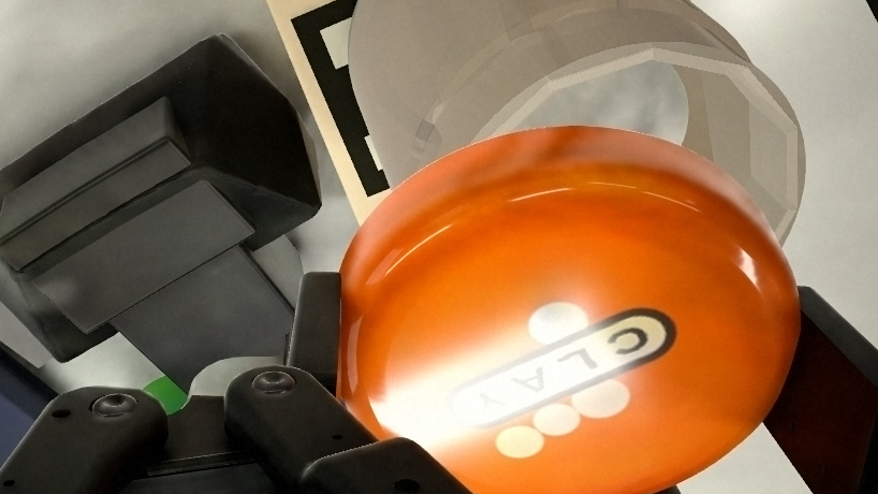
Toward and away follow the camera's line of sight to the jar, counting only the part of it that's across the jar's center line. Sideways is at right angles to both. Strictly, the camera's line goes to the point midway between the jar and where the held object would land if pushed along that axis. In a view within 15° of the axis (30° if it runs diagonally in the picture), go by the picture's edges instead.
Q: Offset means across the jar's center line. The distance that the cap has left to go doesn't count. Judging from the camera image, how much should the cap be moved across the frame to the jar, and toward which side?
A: 18 mm toward the right
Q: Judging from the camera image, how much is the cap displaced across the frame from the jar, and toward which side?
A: 18 mm toward the left
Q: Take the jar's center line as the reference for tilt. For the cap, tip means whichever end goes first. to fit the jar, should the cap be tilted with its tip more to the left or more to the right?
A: left
